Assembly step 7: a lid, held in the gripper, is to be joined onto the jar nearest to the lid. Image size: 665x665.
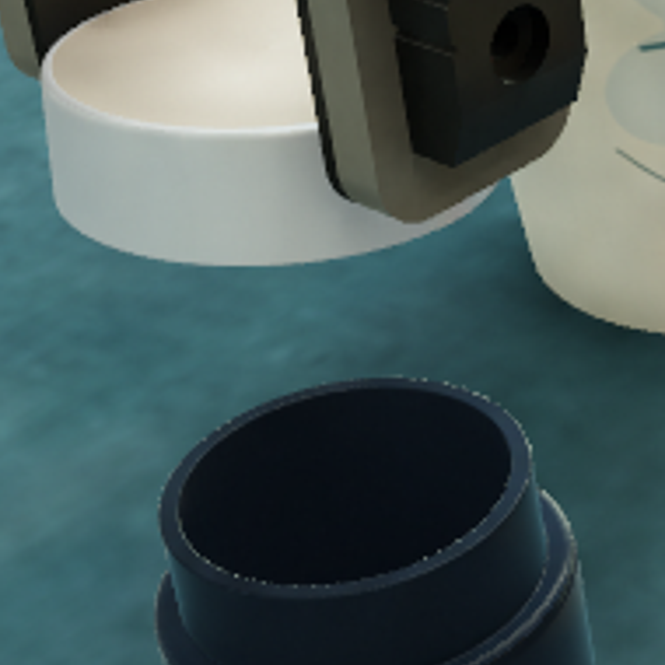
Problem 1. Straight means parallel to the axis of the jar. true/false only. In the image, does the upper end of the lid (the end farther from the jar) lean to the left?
false

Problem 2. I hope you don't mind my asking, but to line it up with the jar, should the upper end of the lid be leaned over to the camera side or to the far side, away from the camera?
Camera side

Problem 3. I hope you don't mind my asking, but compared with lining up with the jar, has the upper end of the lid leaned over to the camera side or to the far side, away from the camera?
Far side
